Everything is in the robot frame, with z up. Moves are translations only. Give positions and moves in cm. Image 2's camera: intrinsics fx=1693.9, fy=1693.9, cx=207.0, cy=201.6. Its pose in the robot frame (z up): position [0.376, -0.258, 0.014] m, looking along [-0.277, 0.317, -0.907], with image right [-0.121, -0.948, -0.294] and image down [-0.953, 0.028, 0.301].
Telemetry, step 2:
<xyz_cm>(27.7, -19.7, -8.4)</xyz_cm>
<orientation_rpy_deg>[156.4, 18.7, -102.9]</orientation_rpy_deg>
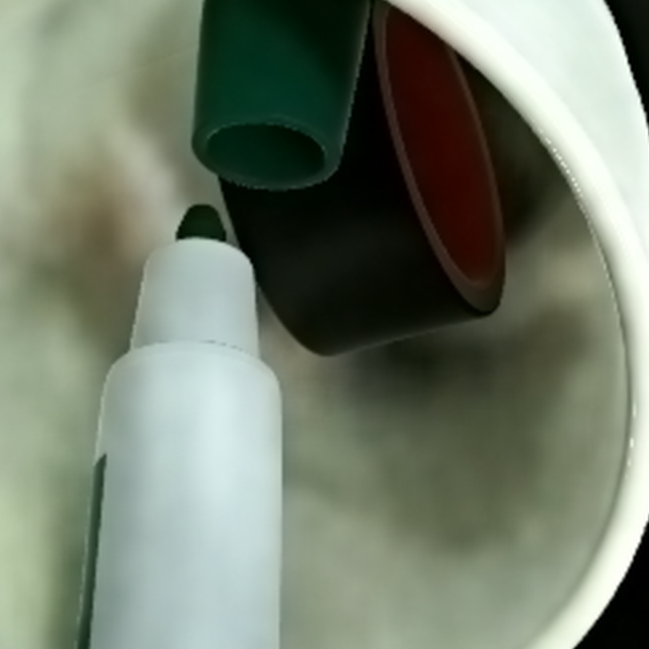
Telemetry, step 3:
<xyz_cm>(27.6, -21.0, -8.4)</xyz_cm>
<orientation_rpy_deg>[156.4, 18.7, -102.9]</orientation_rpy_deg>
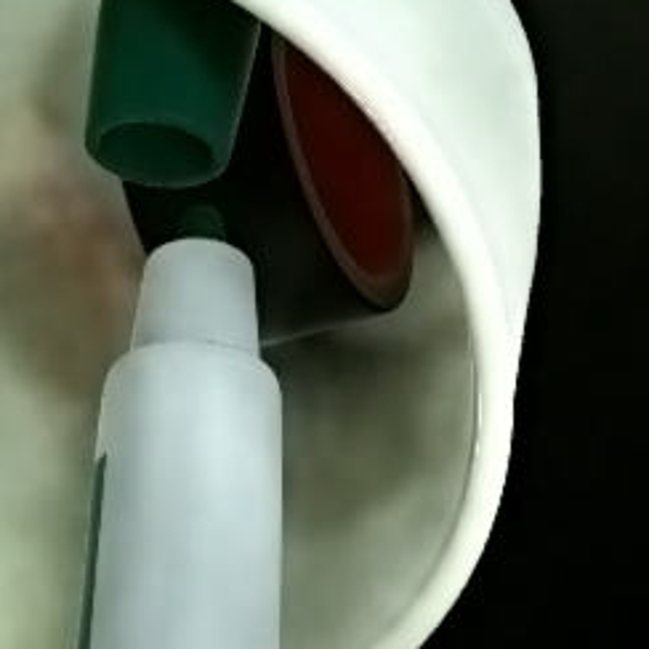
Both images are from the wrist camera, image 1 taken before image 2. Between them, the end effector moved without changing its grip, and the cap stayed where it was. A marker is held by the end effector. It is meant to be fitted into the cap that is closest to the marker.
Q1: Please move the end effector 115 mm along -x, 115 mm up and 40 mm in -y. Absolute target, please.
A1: (16.1, -25.0, 3.1)
